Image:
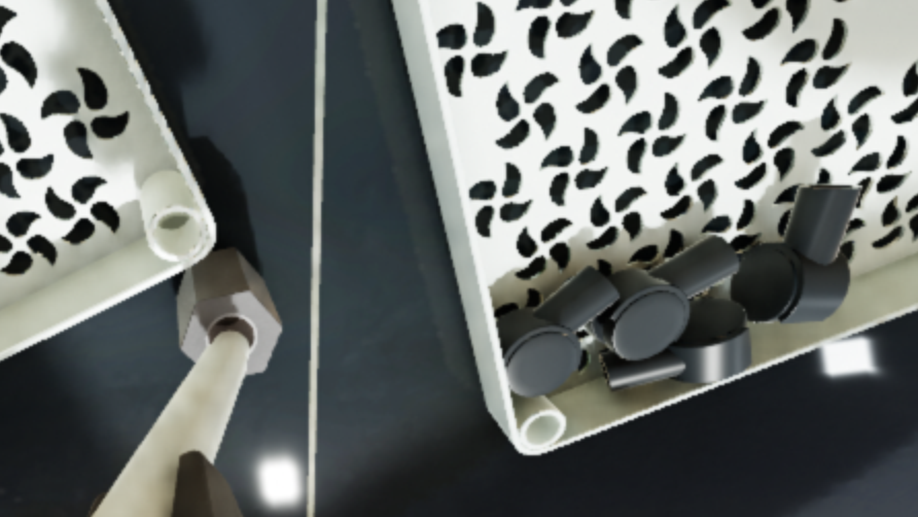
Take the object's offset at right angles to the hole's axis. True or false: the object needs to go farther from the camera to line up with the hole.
False
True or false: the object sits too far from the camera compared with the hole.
True
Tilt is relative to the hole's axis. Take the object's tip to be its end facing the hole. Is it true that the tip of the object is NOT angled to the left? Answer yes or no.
yes
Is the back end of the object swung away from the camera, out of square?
No
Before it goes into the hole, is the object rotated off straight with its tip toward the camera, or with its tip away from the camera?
It's rotated with its tip away from the camera.
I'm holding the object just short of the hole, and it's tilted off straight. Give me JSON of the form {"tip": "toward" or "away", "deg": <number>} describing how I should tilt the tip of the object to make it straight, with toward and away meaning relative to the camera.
{"tip": "toward", "deg": 14}
